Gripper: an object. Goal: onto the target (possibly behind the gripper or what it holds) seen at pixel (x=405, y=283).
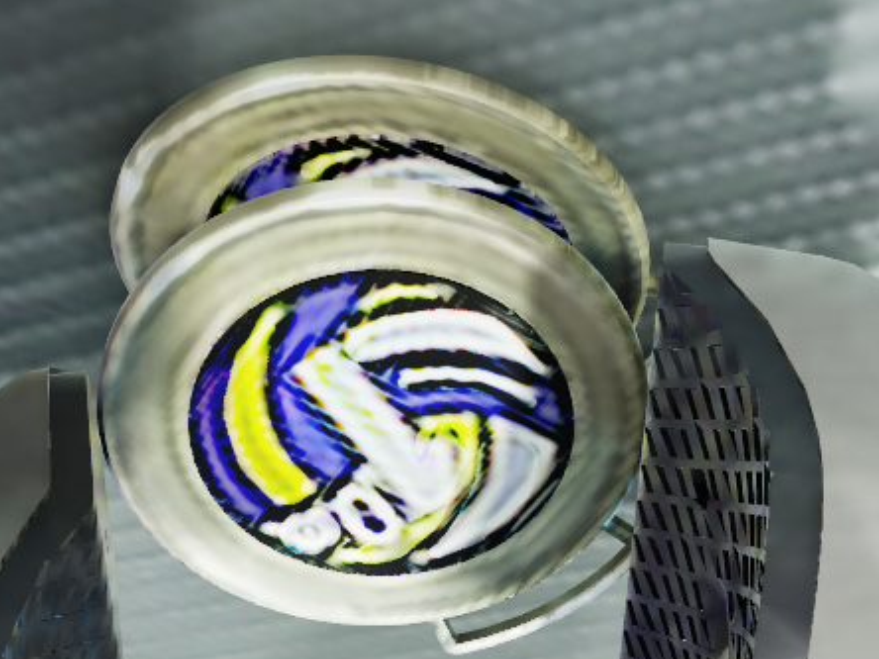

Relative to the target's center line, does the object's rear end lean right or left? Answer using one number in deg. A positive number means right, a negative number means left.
4
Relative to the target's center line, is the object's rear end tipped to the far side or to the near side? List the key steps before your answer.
If it were straight, the object would be seen about 54° from end-on
It's seen about 38° from end-on
Its rear end leans 54 - 38 = 16° to the near side, so its leading end points to the far side
Answer: near side
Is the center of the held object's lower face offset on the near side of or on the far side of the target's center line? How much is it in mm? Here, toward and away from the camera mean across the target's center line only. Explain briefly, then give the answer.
Leading end at (393, 430), target at (405, 283)
Gap along the axis ≈ 9.6 mm
Pushed straight on, it lands at (406, 329)
Its miss has a component of 45.2 px to the far side
Scale that way ≈ 8.5 px/mm
Offset = 45.2 / 8.5 = 5.3 mm
Answer: 5.3 mm to the far side
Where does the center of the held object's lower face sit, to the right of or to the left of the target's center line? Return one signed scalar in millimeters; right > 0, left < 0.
0.5
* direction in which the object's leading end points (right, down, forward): [-0.03, -0.59, 0.81]
